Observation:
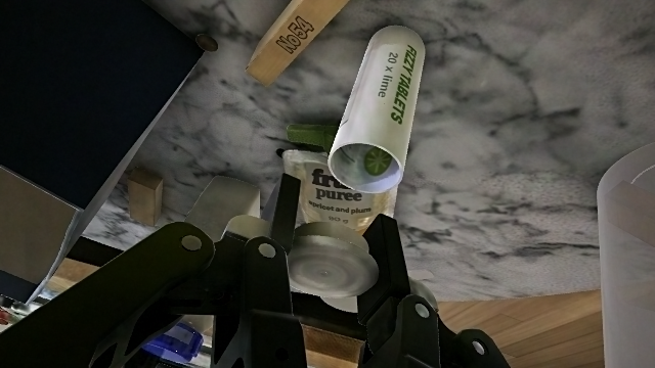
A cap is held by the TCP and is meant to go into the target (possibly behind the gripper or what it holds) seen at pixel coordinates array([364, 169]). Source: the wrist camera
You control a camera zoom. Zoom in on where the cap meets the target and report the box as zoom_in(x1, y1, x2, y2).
zoom_in(250, 90, 460, 300)
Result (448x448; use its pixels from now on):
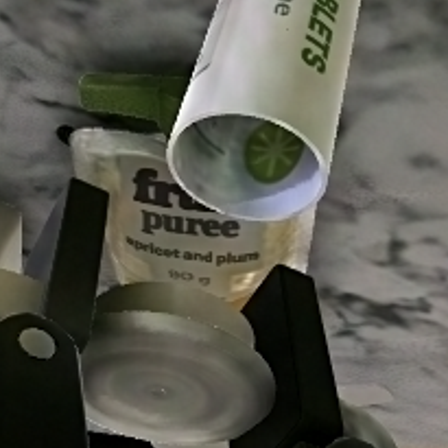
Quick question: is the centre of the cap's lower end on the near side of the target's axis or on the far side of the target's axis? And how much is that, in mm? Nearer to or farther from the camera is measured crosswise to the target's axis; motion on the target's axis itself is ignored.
Far side, 2.5 mm
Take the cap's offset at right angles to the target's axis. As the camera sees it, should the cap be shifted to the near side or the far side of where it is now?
the near side
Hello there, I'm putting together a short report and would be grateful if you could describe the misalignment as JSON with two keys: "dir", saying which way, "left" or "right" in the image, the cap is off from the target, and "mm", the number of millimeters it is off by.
{"dir": "left", "mm": 5.1}
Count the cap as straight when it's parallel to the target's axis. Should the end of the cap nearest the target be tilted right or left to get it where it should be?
right
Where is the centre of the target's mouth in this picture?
(245, 169)
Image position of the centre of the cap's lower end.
(169, 332)
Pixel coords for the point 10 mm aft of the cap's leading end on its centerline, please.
(159, 387)
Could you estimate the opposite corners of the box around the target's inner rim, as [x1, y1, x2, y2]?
[171, 113, 321, 217]
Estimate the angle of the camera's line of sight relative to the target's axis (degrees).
49°
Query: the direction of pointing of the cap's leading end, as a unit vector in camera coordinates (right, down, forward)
[0.15, -0.74, 0.65]
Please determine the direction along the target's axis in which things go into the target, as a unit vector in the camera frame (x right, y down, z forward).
[0.25, -0.76, 0.60]
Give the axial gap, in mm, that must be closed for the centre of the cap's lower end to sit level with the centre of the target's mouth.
35.5 mm
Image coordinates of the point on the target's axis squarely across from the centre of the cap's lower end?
(202, 334)
